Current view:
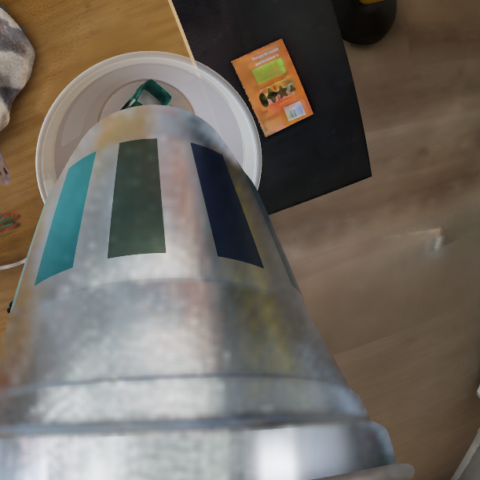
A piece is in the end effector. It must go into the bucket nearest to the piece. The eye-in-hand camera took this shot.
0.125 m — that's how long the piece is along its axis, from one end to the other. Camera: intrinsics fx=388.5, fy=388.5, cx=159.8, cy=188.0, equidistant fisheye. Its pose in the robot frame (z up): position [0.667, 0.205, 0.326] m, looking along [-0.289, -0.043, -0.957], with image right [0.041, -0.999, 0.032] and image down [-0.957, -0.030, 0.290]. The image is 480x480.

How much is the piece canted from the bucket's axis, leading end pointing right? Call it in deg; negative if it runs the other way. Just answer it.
-1

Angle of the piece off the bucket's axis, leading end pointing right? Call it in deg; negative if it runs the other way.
-1

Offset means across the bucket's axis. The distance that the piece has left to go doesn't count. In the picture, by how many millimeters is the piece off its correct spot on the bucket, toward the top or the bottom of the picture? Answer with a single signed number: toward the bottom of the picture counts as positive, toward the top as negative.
-6 mm

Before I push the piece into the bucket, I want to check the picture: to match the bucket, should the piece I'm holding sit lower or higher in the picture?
lower

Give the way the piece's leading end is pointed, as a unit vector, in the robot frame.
[0.35, 0.04, -0.94]

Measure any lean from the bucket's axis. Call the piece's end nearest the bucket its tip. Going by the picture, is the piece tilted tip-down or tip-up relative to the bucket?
tip-up

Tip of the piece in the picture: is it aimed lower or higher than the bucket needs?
higher

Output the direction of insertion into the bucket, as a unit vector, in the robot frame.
[0.00, 0.00, -1.00]
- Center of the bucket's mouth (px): [148, 169]
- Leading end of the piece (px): [150, 176]
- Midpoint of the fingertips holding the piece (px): [149, 413]
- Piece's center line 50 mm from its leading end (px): [156, 272]
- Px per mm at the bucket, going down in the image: 2.0
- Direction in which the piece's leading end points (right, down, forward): [-0.06, -0.60, 0.80]

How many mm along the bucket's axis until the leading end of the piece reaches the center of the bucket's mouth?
Unclear when looking along the axis: probably 21 to 41 mm. A side view would settle it.
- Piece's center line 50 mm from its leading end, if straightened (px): [151, 222]
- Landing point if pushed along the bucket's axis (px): [149, 156]
